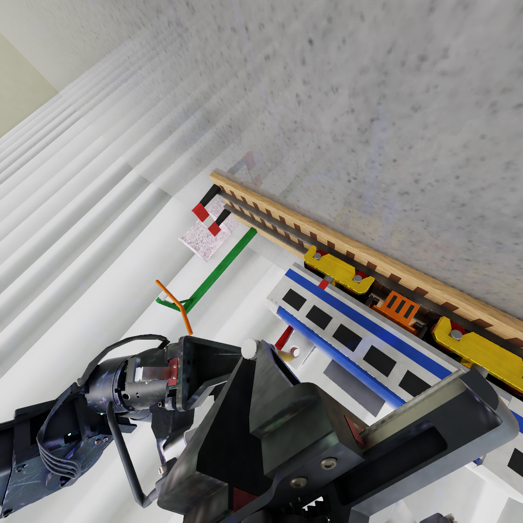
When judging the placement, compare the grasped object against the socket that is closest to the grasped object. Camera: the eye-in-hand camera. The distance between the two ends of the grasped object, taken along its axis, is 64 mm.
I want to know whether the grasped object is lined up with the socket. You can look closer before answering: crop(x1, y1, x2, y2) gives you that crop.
crop(230, 320, 330, 420)
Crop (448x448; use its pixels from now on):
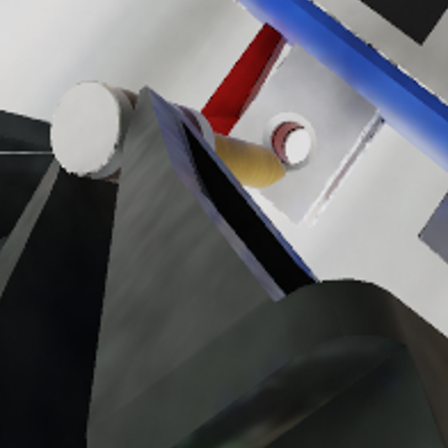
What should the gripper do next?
Tilt the grasped object's rear end 21 degrees right and 3 degrees toward the bottom of the picture, pivoting on its leading end. Shift the grasped object 1.4 mm right and 6.2 mm toward the top of the picture. Then slide it straight in.
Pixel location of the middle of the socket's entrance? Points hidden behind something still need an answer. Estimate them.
(288, 141)
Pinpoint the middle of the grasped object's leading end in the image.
(278, 171)
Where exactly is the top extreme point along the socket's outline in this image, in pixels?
(287, 116)
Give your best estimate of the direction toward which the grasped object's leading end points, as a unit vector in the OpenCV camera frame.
[0.58, 0.42, 0.70]
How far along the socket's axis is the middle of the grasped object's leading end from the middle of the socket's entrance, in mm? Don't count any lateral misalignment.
Can't tell exactly from nearly end-on: roughly 0 to 20 mm. A look from the side would settle it.
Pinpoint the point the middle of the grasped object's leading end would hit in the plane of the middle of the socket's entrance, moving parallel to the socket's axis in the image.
(284, 174)
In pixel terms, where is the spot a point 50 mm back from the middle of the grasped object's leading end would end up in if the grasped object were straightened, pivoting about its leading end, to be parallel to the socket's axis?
(236, 150)
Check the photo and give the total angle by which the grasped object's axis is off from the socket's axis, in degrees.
21 degrees
